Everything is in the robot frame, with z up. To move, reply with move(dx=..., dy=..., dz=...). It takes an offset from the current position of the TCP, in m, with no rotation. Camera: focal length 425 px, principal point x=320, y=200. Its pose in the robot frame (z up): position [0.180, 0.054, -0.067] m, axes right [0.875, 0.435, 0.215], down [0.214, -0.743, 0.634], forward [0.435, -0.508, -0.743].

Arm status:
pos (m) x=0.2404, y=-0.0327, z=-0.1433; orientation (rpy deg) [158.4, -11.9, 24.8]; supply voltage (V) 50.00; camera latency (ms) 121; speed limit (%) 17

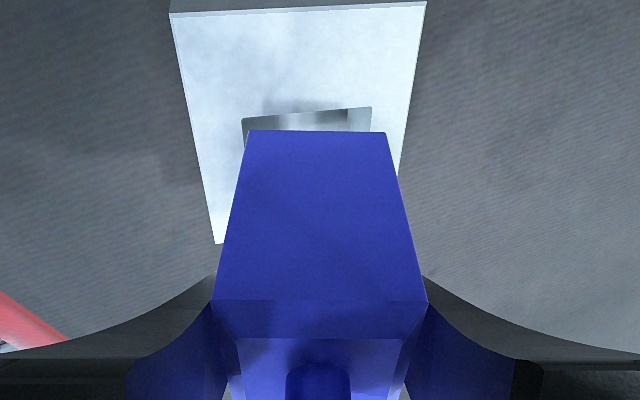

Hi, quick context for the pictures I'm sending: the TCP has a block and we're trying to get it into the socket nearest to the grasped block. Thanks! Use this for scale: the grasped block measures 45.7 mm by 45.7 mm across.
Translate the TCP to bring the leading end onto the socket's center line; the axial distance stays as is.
move(dx=0.0010, dy=-0.0024, dz=0.0000)
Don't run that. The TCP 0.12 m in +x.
move(dx=0.1200, dy=0.0000, dz=0.0000)
